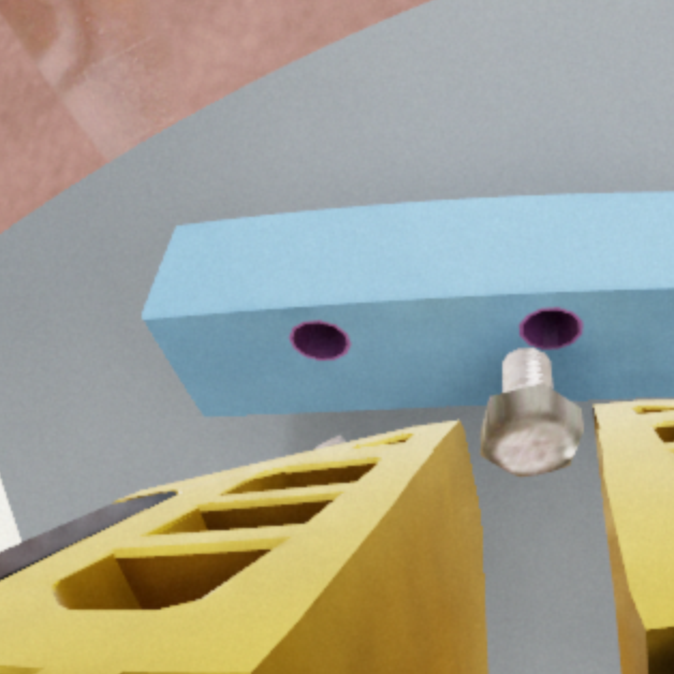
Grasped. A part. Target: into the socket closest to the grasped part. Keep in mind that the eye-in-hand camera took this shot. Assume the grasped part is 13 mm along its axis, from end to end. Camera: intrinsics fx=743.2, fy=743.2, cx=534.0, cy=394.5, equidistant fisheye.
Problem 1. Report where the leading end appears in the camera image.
[526, 366]
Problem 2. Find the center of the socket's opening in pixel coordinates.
[551, 329]
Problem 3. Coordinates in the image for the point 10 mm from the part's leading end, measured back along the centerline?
[530, 427]
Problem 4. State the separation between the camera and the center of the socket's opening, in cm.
8.8 cm
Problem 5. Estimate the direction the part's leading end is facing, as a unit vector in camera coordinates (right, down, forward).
[-0.05, -0.69, 0.72]
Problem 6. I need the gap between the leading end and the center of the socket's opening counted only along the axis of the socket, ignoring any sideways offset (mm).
2.7 mm
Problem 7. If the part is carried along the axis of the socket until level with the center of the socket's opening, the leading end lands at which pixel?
[525, 349]
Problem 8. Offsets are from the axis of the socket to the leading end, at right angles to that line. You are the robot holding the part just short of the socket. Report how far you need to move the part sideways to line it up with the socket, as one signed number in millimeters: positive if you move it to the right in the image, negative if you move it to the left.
+3.2 mm
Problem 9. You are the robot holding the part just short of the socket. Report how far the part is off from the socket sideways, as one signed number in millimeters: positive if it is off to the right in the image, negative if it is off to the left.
-3.2 mm
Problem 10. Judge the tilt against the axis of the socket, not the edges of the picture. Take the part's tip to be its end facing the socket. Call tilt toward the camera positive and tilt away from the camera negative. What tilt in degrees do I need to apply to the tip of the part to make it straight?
+10°
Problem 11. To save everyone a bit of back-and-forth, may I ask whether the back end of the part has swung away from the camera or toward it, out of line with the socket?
Toward
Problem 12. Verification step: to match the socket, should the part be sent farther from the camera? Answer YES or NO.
NO
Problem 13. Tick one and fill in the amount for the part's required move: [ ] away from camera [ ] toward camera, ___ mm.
Toward camera, 3.6 mm
